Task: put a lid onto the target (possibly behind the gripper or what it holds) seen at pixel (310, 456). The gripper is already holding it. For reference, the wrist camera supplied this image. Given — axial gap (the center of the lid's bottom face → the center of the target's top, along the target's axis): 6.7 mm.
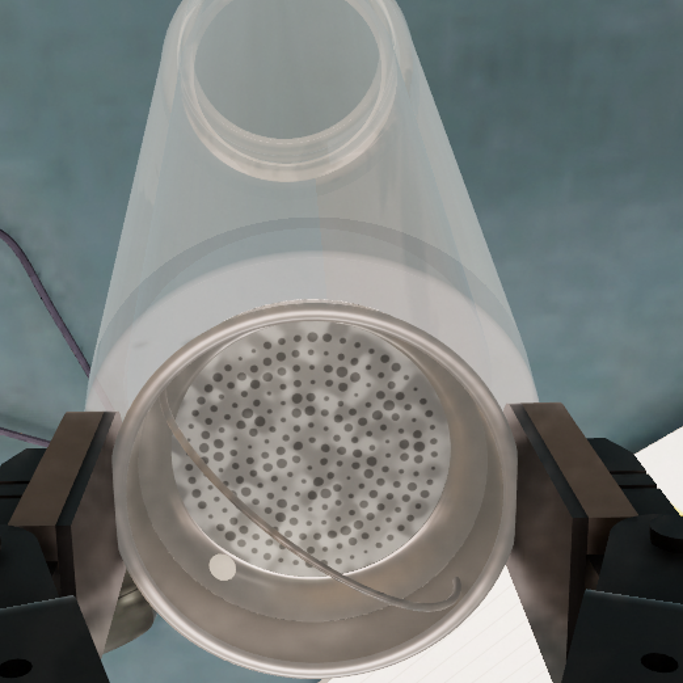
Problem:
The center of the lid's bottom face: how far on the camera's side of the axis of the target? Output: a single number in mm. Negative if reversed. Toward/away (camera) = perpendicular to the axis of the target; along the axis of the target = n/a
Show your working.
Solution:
Leading end at [310, 452], target at [310, 456]
Gap along the axis ≈ 6.7 mm
Pushed straight on, it lands at [308, 424]
Its miss has a component of 32.9 px towards the camera
Scale that way ≈ 5.68 px/mm
Offset = 32.9 / 5.68 = 5.8 mm
Final answer: 5.8
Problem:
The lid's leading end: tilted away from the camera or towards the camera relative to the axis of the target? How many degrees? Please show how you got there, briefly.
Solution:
If it were straight, the lid would be seen about 37° from end-on
It's seen about 24° from end-on
Its back end leans 37 - 24 = 13° towards the camera, so its leading end points away from the camera
Final answer: away, 13°
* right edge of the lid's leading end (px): [466, 444]
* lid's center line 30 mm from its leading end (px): [317, 561]
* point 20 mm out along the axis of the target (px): [316, 550]
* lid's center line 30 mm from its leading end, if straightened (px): [319, 609]
